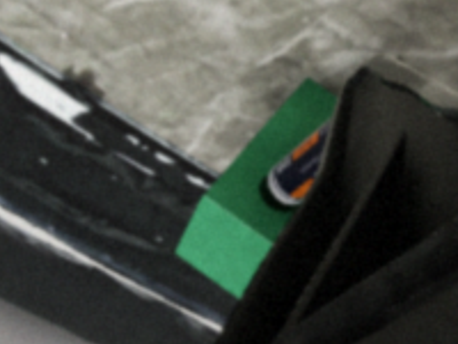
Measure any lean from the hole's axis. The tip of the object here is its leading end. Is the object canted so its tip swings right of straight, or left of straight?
Left
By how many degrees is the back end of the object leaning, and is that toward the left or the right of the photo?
12°, toward the right.
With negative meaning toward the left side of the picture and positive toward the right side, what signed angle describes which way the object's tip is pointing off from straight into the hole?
-12°
